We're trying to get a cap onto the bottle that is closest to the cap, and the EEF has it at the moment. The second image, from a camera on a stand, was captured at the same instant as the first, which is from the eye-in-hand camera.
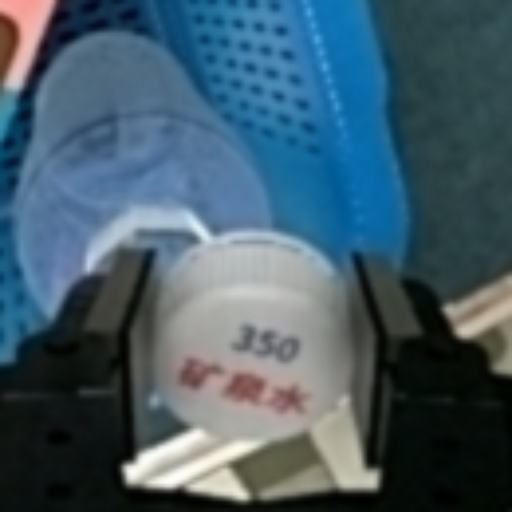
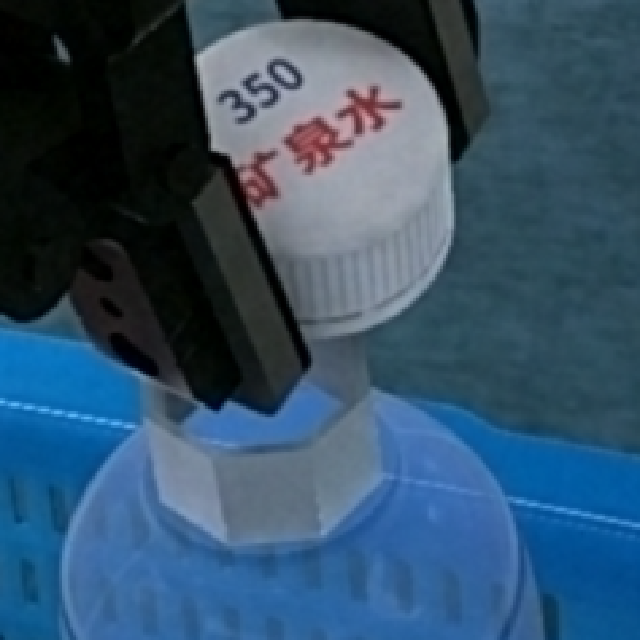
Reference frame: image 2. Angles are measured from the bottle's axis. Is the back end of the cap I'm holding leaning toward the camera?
Yes.

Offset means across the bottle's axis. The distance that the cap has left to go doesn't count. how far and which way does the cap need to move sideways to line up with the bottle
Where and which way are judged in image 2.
9.1 mm left

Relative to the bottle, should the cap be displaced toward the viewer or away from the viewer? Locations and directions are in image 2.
Toward the viewer

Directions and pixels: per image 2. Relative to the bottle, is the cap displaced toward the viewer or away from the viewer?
Away from the viewer
